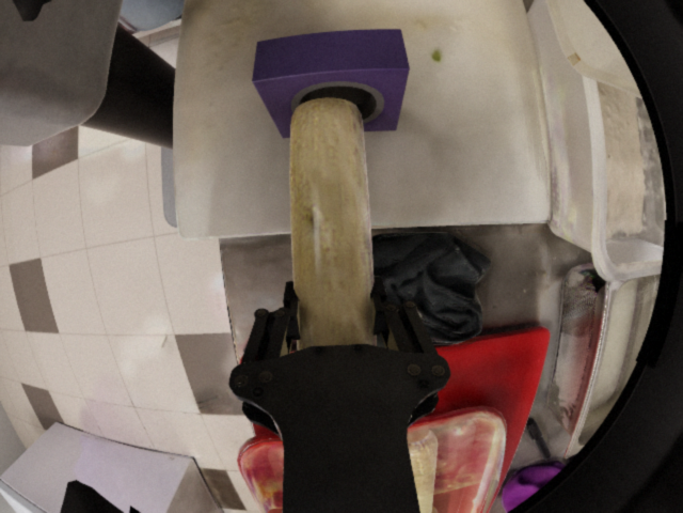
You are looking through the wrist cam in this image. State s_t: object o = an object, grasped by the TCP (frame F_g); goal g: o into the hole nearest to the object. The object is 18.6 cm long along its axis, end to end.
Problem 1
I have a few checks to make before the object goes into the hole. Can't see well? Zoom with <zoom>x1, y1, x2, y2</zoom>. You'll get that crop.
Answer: <zoom>220, 20, 550, 350</zoom>
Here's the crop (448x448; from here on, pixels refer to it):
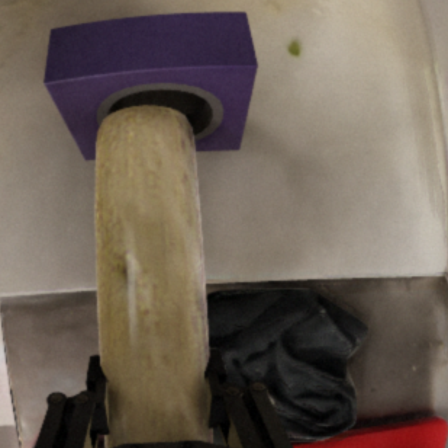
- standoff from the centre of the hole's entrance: 0.3 mm
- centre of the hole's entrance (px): (160, 118)
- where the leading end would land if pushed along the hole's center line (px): (144, 121)
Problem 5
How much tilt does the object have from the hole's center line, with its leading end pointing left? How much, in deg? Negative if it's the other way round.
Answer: 0.3
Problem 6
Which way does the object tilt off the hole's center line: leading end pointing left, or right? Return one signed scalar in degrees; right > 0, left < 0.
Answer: -0.3
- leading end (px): (144, 121)
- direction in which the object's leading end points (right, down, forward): [-0.05, -0.99, 0.09]
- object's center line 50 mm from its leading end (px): (148, 217)
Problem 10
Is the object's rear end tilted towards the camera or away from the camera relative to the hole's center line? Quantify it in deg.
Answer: away, 0.3 degrees
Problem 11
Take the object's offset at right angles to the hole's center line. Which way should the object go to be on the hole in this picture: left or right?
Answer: right
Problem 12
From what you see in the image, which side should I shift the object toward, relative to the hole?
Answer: The right
